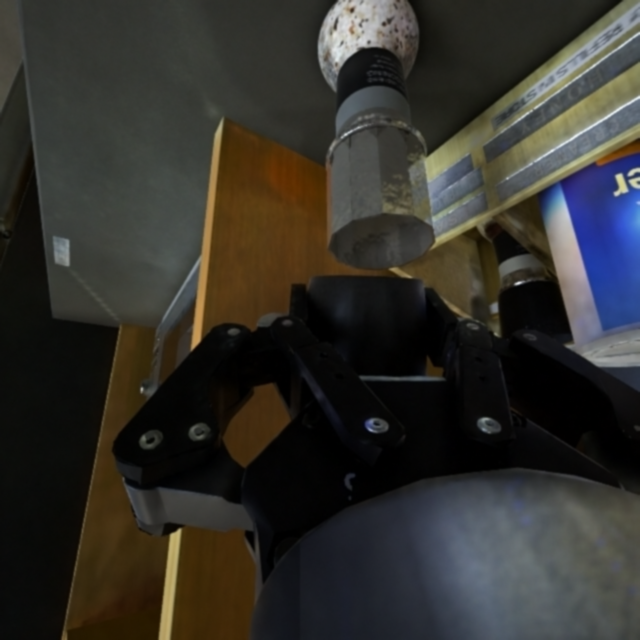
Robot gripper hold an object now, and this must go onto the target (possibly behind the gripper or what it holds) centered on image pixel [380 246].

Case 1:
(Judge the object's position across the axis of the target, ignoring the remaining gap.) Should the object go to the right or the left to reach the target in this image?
The right
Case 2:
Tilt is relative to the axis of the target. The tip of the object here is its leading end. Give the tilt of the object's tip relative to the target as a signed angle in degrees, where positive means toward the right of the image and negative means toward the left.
+6°
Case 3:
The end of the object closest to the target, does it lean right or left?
It leans right.
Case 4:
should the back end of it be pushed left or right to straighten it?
right
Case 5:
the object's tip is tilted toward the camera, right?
yes
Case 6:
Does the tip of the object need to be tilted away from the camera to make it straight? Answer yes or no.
yes
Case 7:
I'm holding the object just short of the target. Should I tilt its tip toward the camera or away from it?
Away from the camera.
